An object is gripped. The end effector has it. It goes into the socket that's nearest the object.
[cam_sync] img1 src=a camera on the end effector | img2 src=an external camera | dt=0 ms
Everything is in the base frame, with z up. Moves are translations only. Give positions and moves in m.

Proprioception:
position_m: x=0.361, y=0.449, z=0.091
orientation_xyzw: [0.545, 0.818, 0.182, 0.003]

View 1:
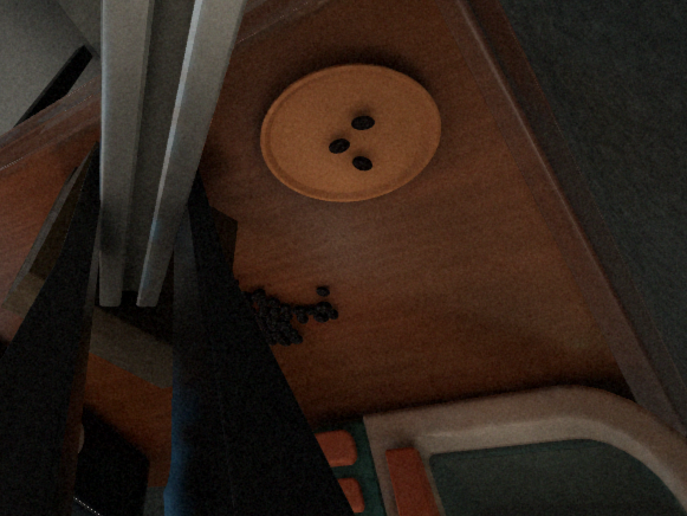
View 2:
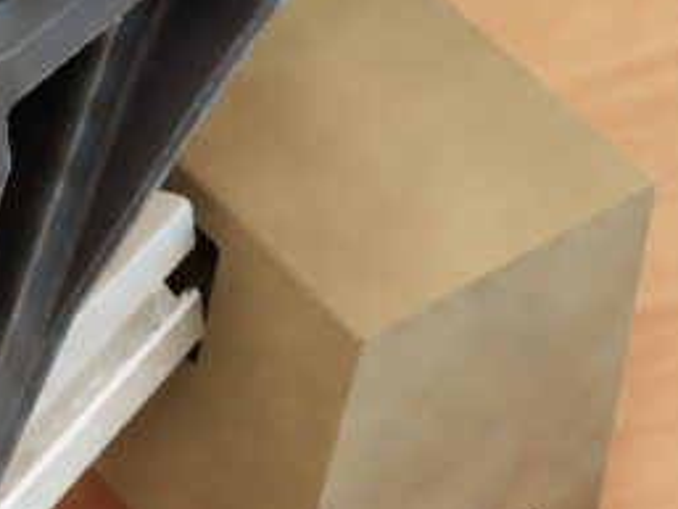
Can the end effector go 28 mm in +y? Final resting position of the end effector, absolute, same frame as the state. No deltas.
x=0.361, y=0.477, z=0.091
